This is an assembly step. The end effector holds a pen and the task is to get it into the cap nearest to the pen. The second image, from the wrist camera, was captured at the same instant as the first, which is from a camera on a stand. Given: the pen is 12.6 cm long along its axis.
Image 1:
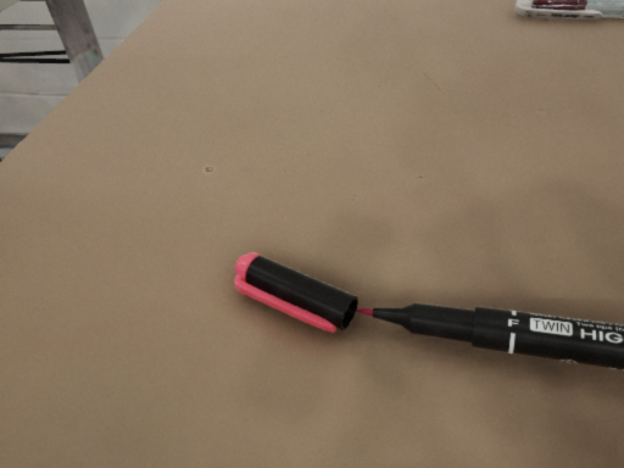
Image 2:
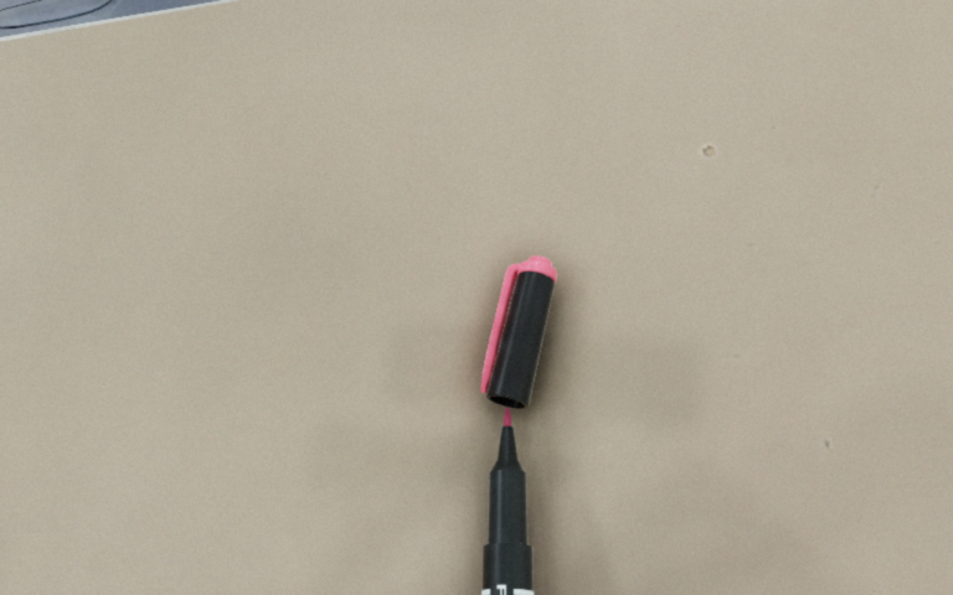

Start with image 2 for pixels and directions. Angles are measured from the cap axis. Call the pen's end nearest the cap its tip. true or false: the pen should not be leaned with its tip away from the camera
true
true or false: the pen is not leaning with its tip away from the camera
false
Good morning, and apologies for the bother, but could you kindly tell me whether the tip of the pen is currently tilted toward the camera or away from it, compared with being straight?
Away
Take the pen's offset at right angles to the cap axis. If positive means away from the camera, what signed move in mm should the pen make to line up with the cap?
+2.1 mm
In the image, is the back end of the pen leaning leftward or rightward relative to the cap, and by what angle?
Rightward, 13°
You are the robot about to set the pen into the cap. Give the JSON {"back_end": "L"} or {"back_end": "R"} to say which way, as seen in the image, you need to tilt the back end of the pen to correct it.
{"back_end": "L"}
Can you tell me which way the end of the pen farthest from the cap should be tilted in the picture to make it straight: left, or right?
Left
